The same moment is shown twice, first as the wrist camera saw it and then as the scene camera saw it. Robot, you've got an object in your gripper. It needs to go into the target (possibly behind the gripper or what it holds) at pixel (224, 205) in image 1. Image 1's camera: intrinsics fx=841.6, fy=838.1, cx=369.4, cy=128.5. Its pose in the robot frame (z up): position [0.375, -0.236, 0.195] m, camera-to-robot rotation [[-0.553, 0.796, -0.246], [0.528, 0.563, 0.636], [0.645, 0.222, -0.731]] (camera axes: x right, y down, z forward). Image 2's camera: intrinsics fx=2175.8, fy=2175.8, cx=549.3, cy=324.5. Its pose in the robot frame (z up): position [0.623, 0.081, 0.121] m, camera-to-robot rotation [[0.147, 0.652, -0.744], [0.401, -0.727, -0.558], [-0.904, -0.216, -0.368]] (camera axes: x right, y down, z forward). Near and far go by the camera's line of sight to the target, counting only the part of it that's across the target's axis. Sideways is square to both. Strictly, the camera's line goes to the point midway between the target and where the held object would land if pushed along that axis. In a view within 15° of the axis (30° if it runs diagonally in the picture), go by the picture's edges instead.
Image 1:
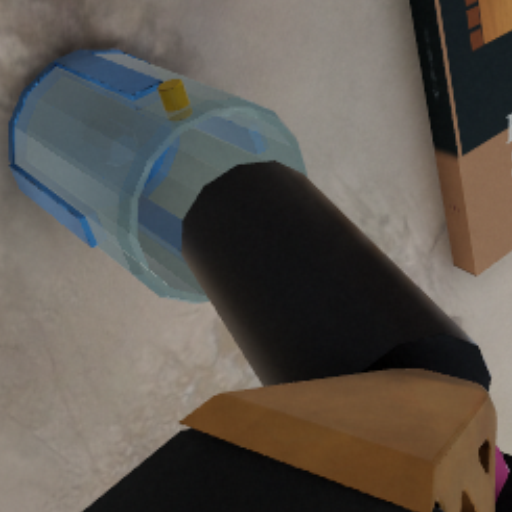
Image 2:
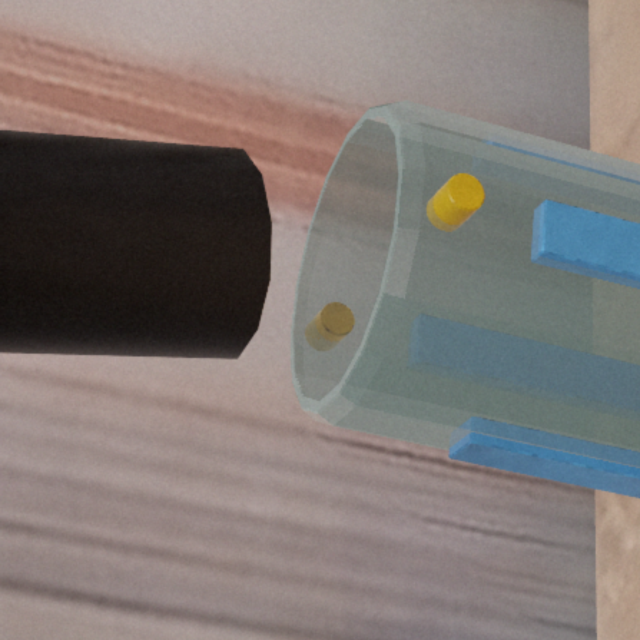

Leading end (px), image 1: (251, 226)
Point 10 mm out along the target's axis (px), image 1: (247, 218)
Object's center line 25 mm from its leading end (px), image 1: (297, 283)
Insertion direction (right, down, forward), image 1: [-0.64, -0.22, 0.73]
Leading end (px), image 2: (231, 254)
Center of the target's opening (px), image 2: (343, 258)
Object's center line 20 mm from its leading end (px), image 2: (105, 248)
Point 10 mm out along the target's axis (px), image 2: (283, 243)
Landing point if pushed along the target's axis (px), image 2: (337, 279)
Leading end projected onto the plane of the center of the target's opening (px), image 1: (212, 204)
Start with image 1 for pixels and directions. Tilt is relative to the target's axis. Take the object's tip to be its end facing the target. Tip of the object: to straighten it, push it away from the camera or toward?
Toward
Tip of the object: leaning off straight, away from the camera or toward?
Away
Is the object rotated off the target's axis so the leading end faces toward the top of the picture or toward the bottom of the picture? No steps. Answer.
Up
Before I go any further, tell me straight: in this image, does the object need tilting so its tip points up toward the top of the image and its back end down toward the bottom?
No
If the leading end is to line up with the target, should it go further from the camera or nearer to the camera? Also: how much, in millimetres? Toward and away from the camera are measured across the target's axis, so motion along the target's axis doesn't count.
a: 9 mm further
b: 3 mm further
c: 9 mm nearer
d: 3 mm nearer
b
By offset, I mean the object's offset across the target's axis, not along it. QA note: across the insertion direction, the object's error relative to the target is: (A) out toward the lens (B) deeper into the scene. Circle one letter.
A
